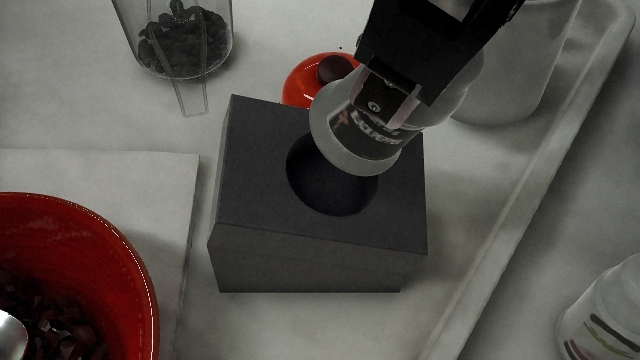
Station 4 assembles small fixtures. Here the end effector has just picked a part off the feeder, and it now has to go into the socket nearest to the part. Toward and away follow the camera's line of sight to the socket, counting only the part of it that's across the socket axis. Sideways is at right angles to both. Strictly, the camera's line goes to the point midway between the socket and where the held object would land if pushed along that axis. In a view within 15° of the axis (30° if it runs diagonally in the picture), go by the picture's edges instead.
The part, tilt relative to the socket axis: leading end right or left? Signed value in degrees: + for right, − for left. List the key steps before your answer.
Leading end at (355, 128)
10 mm back along its center line: (366, 118)
If it were straight, that would be at (363, 116)
The difference has a component of 4.1 px right
At about 2.42 px/mm, that's 4.1 / 2.42 = 1.7 mm
Its tail end leans asin(1.7 / 10) = 10° that way, so its leading end points left
Answer: -10
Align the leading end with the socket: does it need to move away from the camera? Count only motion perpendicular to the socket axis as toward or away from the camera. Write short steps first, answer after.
Leading end at (355, 128), socket at (332, 171)
Gap along the axis ≈ 34.4 mm
Pushed straight in, it lands at (331, 165)
Its miss has a component of 4.7 px away from the camera
Scale that way ≈ 1.78 px/mm
Offset = 4.7 / 1.78 = 2.6 mm
Answer: No
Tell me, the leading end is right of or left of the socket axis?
Left
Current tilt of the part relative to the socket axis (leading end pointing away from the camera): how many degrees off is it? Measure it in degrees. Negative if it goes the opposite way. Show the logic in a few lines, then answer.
Leading end at (355, 128)
10 mm back along its center line: (366, 118)
If it were straight, that would be at (363, 116)
The difference has a component of 0.0 px toward the camera
At about 1.91 px/mm, that's 0.0 / 1.91 = 0.0 mm
Its tail end leans asin(0.0 / 10) = 0° that way
Answer: 0
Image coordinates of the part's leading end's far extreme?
(377, 95)
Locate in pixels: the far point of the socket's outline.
(354, 139)
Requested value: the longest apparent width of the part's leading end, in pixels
104 px
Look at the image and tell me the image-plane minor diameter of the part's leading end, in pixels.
82 px
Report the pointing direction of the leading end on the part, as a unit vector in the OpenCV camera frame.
[-0.42, 0.34, 0.84]
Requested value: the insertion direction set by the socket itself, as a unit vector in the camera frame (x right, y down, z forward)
[-0.28, 0.44, 0.85]
